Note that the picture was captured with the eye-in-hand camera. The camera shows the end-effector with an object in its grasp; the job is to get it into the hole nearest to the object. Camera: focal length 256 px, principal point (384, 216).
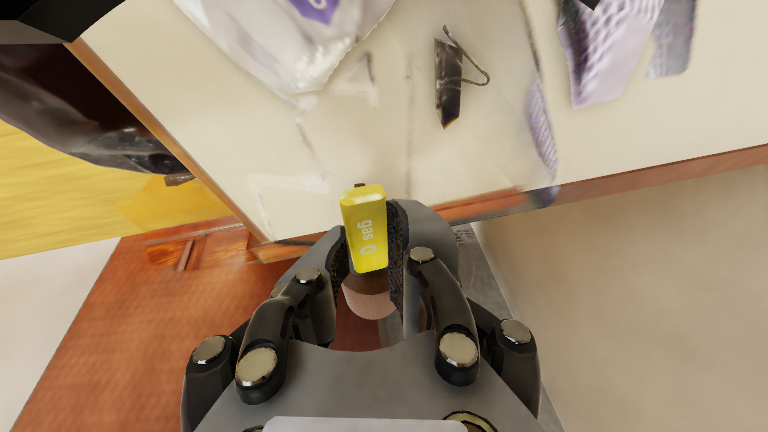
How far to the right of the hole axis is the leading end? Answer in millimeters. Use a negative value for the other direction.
0
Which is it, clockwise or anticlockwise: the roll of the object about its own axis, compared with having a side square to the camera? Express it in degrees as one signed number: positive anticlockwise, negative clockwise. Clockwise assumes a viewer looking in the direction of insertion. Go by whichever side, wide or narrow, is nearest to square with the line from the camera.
5
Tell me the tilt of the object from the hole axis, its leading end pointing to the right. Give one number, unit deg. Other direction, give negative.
1
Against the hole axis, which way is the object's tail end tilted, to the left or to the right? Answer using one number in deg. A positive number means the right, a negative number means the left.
-1
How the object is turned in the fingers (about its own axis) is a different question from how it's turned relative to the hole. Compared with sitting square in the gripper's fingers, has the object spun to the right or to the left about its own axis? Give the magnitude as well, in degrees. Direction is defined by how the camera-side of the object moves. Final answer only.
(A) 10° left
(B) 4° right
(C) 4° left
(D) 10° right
D
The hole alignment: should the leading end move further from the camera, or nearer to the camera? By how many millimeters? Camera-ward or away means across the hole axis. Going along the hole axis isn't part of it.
further, 3 mm
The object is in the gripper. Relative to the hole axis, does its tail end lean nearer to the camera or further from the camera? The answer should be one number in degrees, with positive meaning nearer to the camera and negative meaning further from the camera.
-3
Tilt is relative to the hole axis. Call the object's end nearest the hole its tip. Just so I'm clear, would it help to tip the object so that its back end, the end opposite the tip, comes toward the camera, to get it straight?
Yes
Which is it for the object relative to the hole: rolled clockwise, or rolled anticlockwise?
anticlockwise
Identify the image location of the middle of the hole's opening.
(371, 261)
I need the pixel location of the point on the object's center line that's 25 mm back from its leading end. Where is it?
(368, 240)
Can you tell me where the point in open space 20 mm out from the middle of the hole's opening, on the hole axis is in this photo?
(369, 244)
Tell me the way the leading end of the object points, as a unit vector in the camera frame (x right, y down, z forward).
[0.03, 0.65, 0.76]
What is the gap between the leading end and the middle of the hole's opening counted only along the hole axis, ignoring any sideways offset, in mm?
2 mm
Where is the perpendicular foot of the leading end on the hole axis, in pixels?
(371, 260)
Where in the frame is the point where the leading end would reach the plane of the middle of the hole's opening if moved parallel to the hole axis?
(371, 265)
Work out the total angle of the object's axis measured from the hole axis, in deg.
3°
